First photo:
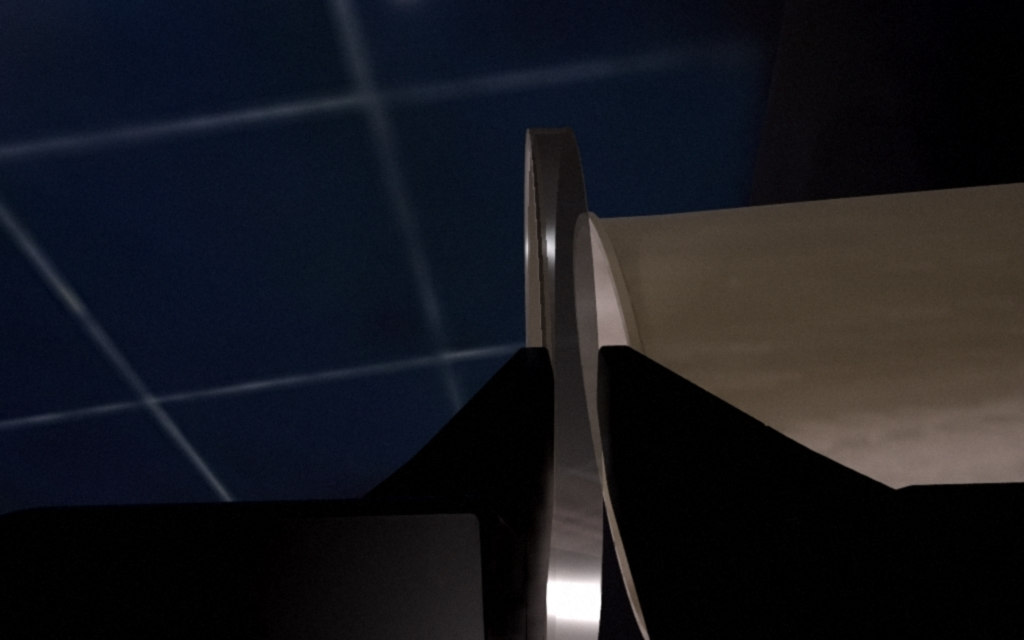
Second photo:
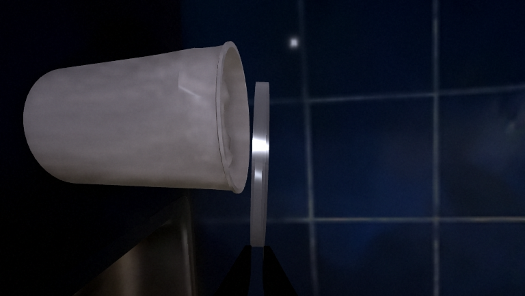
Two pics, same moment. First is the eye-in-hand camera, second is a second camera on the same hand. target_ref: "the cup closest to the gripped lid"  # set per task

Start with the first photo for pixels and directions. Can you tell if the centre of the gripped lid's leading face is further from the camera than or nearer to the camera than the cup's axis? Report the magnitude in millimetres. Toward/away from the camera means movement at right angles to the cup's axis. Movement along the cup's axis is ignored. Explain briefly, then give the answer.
The first photo: leading end at (570, 391), cup at (610, 424)
The second photo: leading end at (253, 162), cup at (239, 119)
Let g be the gap along the axis, d the offset away from the first photo's camera, and s the offset downward in the first photo
s ≈ -9.2 mm
In the first photo it looks 7.5 mm out along the axis: 0.99 g + 0.12 d = 7.5
In the second photo it looks 31.7 mm across the axis (down is positive): -0.81 d - 0.59 s = 31.7
Solving: g = 11.5 mm, d = -32.4 mm
=> Nearer, 32.4 mm

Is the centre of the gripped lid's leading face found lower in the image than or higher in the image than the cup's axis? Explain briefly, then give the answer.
Leading end at (570, 391), cup at (610, 424)
Gap along the axis ≈ 11.5 mm
Pushed straight on, it lands at (621, 384)
Its miss has a component of 37.9 px toward the top of the picture
Scale that way ≈ 4.14 px/mm
Offset = 37.9 / 4.14 = 9.2 mm
=> Higher
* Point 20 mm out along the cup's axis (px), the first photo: (535, 436)
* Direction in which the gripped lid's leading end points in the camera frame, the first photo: [1.00, -0.03, 0.00]
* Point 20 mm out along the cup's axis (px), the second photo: (264, 118)
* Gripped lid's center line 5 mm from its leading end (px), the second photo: (260, 162)
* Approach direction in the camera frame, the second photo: [-1.00, 0.03, 0.09]
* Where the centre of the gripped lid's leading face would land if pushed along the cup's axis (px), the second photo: (238, 163)
